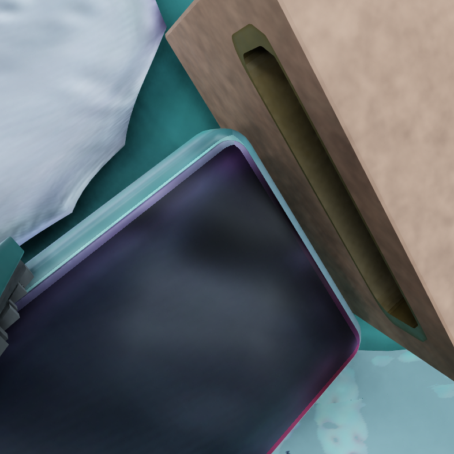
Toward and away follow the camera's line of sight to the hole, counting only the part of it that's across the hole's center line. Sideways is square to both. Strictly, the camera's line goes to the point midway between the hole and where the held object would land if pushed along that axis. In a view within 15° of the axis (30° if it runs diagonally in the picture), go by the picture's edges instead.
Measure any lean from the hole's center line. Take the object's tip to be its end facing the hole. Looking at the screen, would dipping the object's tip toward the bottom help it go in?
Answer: Yes
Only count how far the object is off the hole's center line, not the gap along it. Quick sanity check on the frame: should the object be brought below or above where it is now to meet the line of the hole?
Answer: Above
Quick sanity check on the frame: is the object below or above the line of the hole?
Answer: Below
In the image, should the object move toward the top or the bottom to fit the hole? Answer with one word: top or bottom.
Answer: top
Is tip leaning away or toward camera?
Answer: away
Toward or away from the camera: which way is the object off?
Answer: Away from the camera
